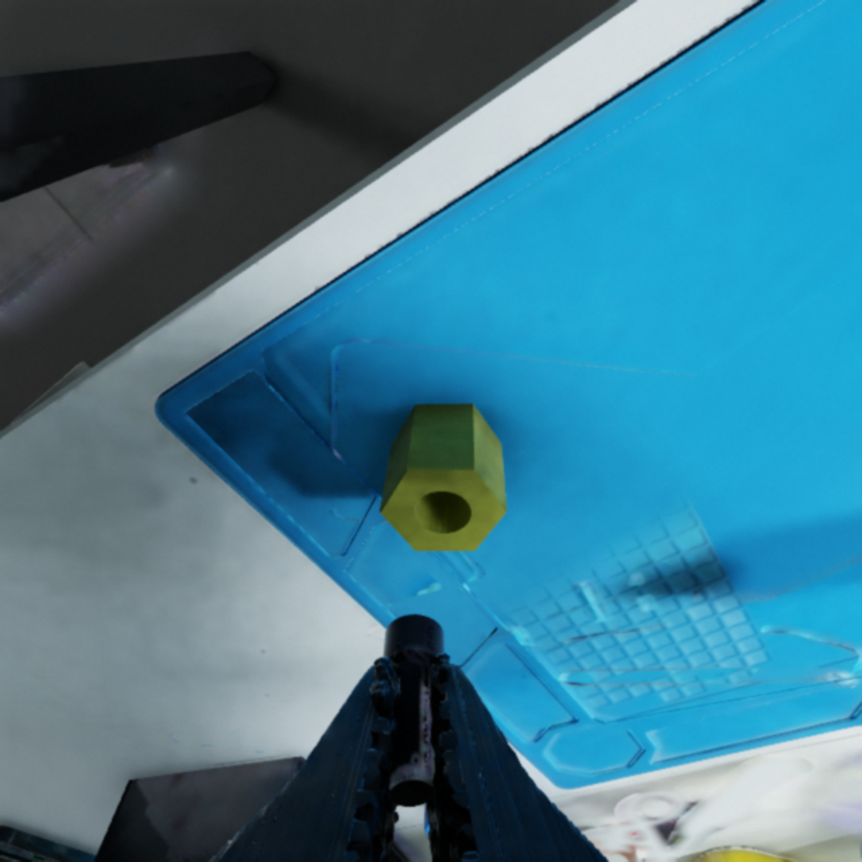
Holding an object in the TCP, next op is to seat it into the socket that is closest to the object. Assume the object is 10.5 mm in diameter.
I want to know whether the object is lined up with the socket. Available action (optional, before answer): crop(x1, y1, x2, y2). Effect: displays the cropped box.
crop(180, 350, 650, 820)
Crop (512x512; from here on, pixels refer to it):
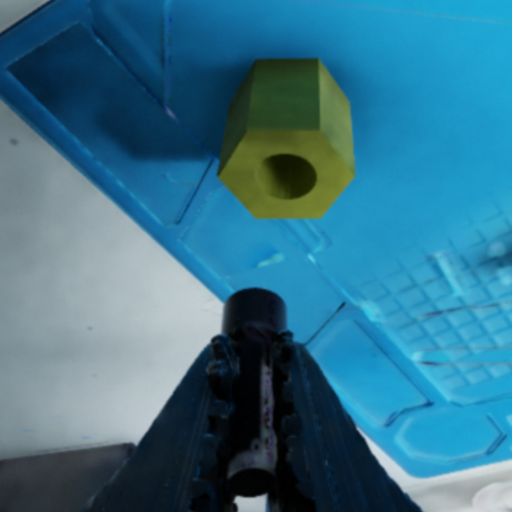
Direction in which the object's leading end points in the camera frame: [-0.02, -0.42, 0.91]
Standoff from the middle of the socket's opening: 27.9 mm
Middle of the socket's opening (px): (285, 177)
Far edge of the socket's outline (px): (284, 199)
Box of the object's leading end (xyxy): [222, 287, 287, 335]

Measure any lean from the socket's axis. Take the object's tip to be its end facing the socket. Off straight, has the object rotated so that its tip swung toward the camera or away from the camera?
Away from the camera

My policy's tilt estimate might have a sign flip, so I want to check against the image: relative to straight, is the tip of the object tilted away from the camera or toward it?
The tip is tilted away from the camera.

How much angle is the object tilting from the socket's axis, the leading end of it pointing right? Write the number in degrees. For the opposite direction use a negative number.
-3

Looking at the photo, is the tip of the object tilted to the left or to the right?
To the left.
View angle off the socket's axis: 43°

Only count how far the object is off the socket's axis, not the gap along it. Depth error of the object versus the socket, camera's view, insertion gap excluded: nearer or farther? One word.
farther

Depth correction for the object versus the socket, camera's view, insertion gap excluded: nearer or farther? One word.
nearer
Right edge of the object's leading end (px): (287, 312)
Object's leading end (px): (254, 311)
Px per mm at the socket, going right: 5.1
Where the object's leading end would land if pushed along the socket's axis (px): (265, 190)
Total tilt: 11°
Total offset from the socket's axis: 5.5 mm
